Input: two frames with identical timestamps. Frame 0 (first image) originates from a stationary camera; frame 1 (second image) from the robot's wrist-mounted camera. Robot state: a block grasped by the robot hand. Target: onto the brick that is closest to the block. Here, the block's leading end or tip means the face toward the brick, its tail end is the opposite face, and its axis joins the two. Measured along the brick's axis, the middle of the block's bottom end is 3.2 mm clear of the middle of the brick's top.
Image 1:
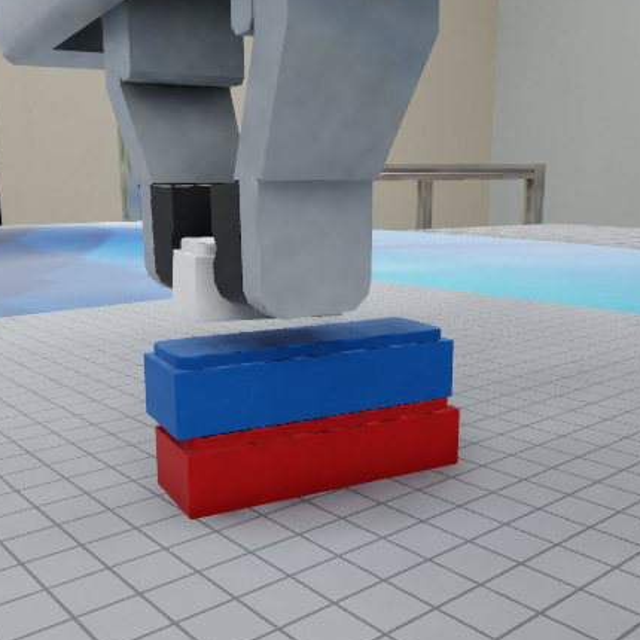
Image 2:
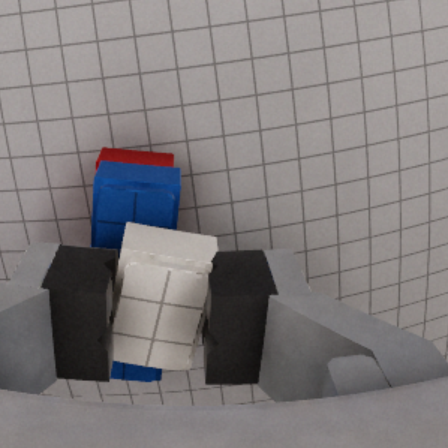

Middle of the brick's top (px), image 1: [303, 333]
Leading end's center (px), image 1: [256, 311]
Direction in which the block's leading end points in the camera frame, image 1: [-0.01, 0.98, 0.21]
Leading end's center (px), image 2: [159, 284]
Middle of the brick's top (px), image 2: [128, 297]
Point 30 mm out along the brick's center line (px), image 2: [111, 403]
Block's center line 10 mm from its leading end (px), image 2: [157, 316]
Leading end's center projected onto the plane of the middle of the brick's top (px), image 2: [159, 275]
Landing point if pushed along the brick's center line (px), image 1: [256, 331]

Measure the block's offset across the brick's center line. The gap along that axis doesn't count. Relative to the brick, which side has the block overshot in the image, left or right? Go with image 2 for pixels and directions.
Right

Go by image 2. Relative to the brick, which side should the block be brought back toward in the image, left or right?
Left

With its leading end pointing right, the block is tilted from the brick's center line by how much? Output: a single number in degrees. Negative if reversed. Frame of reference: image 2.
0

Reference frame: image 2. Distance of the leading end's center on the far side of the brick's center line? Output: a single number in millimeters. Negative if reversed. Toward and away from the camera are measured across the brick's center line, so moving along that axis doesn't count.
-5.8

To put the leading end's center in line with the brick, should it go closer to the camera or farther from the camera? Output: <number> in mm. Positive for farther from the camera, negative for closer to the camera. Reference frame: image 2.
5.8

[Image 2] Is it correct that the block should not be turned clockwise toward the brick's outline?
Yes

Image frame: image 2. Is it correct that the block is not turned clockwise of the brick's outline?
No

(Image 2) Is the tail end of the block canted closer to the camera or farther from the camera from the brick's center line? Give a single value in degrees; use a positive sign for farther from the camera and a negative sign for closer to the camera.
1

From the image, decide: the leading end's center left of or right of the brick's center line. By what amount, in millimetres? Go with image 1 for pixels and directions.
7.4 mm left

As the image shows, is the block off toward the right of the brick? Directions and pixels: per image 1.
No

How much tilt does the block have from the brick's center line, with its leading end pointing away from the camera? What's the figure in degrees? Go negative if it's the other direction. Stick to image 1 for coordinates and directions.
-1

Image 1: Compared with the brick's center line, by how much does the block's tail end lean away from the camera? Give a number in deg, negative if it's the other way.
1
